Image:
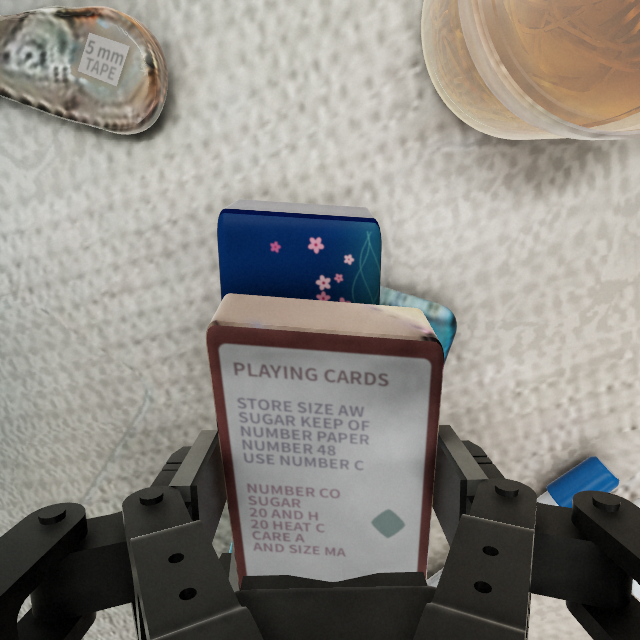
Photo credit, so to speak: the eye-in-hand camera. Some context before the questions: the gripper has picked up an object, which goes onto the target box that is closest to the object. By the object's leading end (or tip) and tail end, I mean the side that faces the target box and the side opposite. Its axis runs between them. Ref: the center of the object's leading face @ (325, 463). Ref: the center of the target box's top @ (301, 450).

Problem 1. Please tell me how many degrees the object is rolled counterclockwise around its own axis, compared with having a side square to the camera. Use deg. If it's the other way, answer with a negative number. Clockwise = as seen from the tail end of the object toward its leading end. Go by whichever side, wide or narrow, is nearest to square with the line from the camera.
-1
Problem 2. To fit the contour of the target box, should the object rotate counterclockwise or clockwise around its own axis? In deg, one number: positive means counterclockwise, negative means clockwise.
-1
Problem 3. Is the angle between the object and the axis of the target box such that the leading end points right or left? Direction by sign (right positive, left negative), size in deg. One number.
-1
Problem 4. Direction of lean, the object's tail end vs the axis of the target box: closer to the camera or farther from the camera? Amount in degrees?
Farther, 2 degrees
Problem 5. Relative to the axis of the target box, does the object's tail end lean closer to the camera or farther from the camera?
Farther
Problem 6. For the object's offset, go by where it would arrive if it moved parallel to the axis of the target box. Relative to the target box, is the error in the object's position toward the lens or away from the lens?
Toward the lens
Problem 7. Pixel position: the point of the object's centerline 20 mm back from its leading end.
(326, 506)
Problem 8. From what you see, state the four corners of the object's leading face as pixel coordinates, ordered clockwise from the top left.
(220, 295), (430, 293), (405, 592), (245, 594)
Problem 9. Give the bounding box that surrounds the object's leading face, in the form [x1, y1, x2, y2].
[220, 293, 430, 594]
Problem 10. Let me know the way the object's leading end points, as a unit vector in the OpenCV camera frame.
[-0.01, -0.37, 0.93]
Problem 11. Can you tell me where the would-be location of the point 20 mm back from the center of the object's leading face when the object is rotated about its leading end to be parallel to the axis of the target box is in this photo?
(325, 504)
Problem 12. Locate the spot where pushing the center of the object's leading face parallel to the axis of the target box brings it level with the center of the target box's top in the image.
(325, 439)
